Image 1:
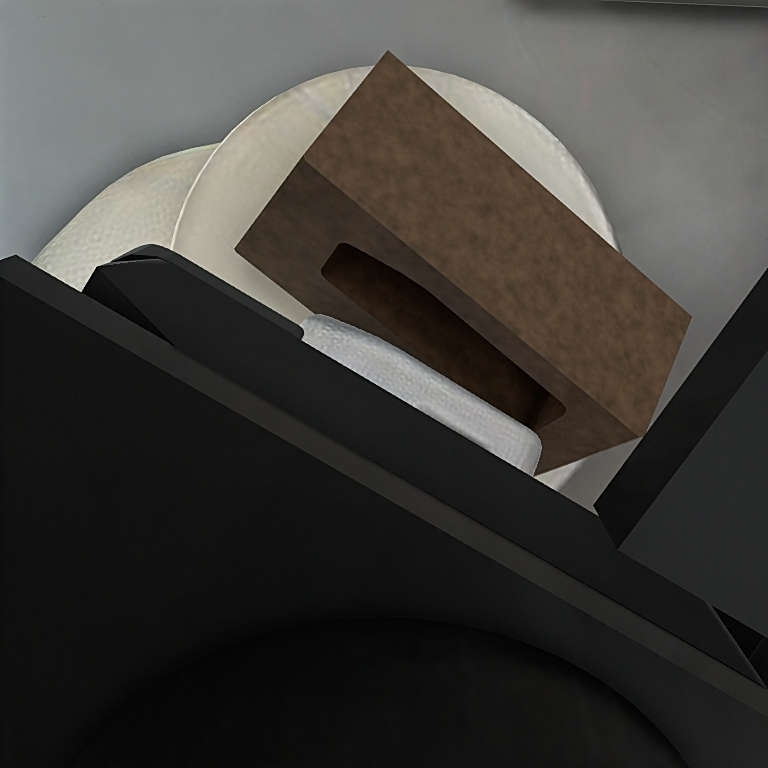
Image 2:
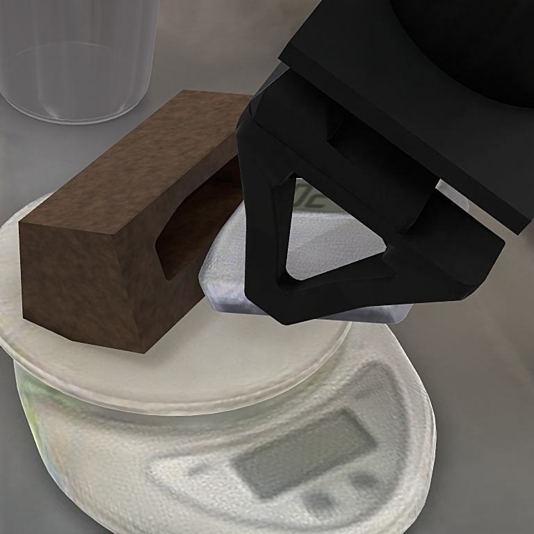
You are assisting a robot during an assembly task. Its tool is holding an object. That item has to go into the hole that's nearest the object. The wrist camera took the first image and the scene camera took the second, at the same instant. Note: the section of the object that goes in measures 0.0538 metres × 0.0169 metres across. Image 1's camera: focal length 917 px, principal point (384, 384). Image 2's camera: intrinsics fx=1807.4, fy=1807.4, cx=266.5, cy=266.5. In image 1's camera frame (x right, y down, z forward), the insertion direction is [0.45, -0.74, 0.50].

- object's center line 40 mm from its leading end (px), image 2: (367, 239)
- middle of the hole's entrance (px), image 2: (213, 207)
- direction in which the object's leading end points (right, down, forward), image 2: [-0.86, -0.05, 0.50]
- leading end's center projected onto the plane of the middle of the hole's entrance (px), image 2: (226, 231)
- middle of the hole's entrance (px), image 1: (444, 341)
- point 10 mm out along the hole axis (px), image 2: (242, 211)
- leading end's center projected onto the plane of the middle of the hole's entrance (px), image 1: (433, 367)
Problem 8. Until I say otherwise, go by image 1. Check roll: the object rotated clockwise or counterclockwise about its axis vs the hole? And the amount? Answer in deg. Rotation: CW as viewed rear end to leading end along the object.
counterclockwise, 7°
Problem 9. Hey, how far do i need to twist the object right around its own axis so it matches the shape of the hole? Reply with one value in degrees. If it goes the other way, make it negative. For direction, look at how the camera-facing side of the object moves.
7
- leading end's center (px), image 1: (422, 384)
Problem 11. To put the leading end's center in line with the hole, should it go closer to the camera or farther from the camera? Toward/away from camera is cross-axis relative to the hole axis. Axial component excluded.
closer
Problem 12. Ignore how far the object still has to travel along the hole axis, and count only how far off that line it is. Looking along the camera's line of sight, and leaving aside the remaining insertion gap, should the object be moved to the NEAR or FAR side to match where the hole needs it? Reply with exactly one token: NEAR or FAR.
NEAR
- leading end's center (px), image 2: (240, 232)
